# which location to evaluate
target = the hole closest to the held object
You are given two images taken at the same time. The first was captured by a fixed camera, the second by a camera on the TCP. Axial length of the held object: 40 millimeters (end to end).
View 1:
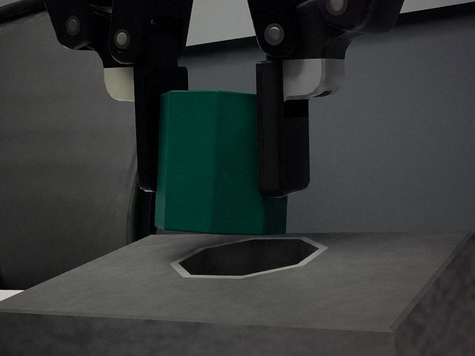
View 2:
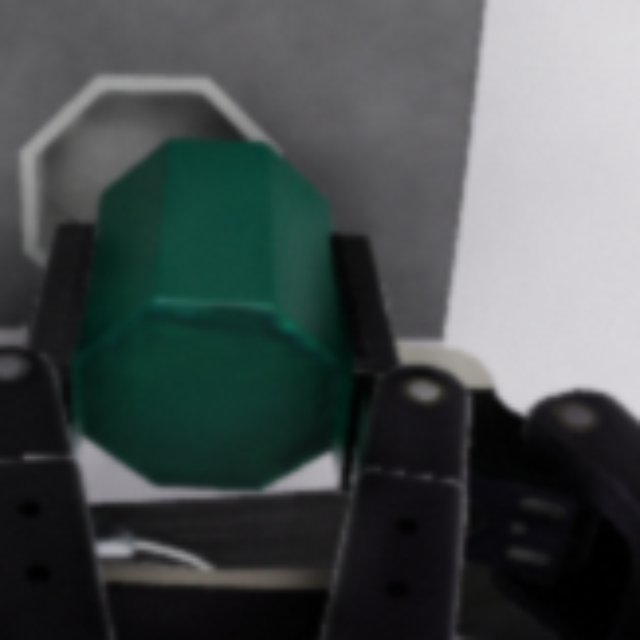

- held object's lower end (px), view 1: (219, 230)
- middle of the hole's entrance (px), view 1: (248, 255)
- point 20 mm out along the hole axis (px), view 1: (239, 189)
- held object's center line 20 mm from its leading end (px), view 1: (223, 163)
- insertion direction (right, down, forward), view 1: [0.13, 0.98, 0.14]
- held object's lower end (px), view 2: (213, 234)
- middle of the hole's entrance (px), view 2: (150, 201)
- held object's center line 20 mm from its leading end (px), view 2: (210, 314)
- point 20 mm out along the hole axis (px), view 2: (154, 253)
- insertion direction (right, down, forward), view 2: [-0.07, -0.41, 0.91]
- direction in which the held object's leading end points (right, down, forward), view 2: [0.03, -0.60, 0.80]
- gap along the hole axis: 7.2 mm
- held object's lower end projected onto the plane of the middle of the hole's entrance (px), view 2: (210, 216)
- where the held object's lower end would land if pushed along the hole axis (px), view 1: (222, 253)
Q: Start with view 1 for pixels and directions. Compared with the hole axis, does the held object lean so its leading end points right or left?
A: left
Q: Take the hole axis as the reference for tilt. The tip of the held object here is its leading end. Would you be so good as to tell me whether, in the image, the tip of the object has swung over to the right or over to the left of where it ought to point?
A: It has swung 10° over to the left.
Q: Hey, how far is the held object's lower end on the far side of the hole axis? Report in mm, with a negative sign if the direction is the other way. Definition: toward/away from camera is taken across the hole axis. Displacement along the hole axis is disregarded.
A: 7.3
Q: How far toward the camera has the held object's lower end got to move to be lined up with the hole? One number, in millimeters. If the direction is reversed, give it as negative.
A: 7.3
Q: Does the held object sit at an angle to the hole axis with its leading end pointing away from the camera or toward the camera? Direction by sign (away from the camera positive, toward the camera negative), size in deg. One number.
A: -8
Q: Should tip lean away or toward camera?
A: away
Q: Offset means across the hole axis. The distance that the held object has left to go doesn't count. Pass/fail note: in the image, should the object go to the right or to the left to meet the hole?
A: To the right
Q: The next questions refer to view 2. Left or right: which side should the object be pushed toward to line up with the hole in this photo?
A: left
